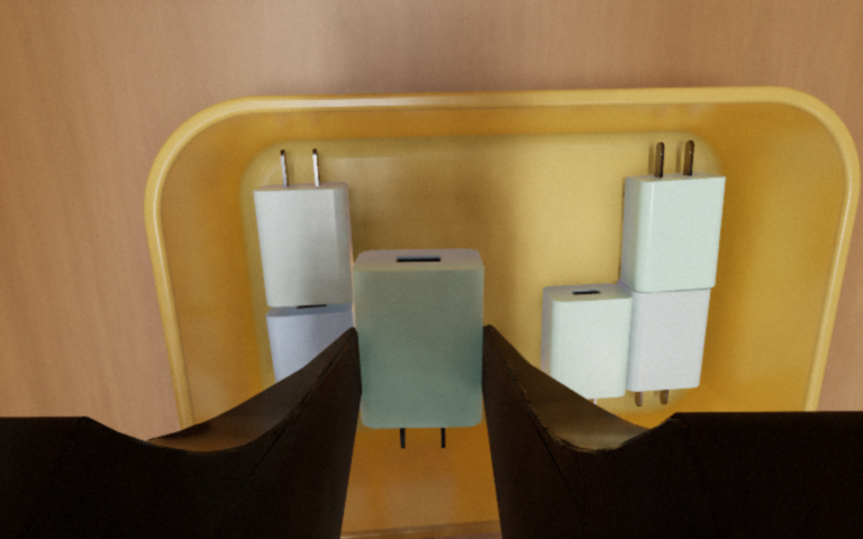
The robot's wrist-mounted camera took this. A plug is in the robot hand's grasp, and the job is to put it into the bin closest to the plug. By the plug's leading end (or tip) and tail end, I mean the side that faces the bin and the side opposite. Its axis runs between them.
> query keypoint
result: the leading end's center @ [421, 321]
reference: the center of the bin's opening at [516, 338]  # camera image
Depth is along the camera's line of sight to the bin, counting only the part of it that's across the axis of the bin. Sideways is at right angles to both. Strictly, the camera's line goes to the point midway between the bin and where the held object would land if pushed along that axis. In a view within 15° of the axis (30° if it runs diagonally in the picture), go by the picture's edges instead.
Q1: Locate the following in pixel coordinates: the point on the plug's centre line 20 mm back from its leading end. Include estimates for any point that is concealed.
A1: [419, 348]
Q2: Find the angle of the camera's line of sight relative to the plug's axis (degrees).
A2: 22 degrees
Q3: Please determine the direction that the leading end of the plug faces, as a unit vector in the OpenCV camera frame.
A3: [0.00, -0.28, 0.96]
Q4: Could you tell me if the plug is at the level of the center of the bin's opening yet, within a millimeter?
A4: no
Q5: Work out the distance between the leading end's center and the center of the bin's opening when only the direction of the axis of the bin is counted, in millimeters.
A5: 11 mm
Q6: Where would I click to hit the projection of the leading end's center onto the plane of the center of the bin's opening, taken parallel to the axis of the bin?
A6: [419, 309]
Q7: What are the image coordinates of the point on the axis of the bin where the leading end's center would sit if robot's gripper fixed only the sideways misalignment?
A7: [524, 351]
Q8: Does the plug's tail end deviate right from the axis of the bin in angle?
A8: no
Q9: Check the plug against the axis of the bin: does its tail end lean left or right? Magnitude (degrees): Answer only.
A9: left, 5 degrees
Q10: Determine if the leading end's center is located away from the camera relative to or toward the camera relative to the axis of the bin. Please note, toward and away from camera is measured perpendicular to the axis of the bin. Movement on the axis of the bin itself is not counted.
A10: toward
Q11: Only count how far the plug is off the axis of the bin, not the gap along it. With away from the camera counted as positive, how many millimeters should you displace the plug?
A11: 23 mm
